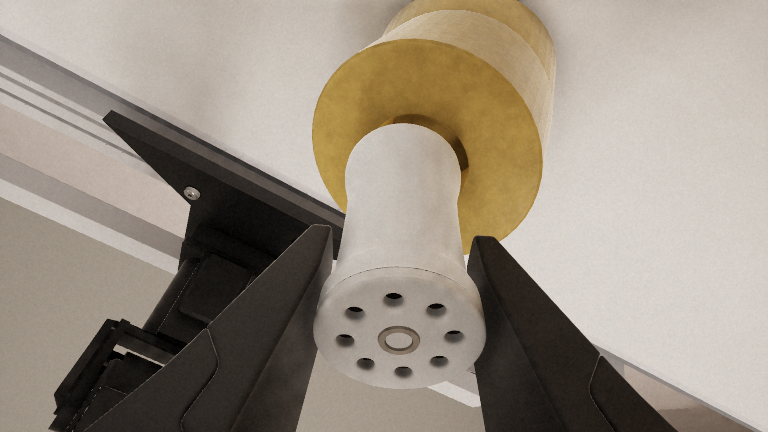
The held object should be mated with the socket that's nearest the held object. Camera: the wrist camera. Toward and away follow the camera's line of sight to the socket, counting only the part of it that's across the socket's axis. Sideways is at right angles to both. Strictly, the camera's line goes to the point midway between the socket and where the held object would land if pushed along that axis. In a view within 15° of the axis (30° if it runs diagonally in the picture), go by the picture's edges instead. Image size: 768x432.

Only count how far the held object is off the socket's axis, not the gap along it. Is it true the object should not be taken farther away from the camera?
No
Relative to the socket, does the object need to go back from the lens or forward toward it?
Back from the lens, 3 mm.
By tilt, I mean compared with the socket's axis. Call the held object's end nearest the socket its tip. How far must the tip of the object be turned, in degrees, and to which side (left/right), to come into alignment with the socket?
16 degrees, right
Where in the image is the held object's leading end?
(402, 173)
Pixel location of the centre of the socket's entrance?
(416, 163)
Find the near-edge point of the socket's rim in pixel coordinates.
(444, 124)
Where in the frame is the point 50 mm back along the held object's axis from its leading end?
(399, 315)
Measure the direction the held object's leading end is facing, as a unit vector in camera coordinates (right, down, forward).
[0.05, -0.59, 0.81]
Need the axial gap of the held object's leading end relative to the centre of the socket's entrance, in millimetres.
13 mm
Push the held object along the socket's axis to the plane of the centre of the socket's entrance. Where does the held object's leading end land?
(417, 152)
